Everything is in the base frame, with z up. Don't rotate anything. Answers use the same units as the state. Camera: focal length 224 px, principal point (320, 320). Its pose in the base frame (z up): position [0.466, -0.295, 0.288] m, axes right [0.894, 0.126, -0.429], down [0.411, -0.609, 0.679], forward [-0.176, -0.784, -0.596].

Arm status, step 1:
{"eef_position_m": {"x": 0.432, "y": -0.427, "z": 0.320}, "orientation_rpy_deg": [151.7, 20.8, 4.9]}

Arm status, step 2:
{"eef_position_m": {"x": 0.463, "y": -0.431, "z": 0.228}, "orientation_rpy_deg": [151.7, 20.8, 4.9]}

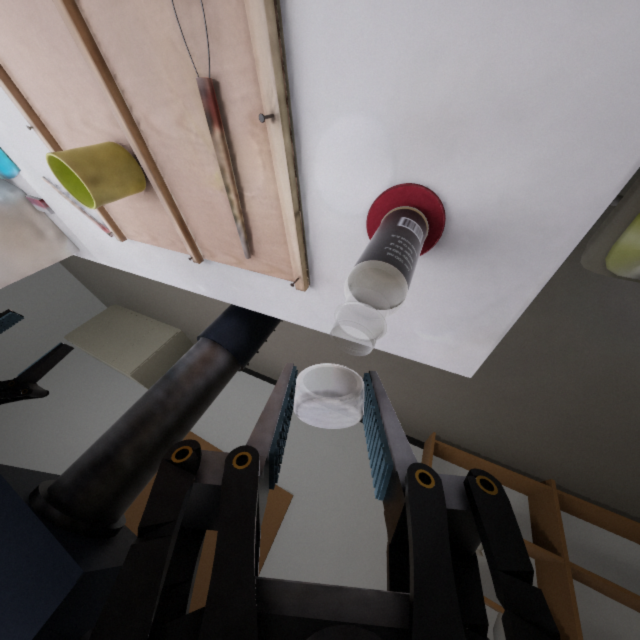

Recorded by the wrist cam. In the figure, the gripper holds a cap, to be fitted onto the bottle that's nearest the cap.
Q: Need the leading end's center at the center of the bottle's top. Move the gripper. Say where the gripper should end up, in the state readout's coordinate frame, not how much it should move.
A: {"x": 0.464, "y": -0.429, "z": 0.190}

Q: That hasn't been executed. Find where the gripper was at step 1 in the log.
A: {"x": 0.432, "y": -0.427, "z": 0.320}
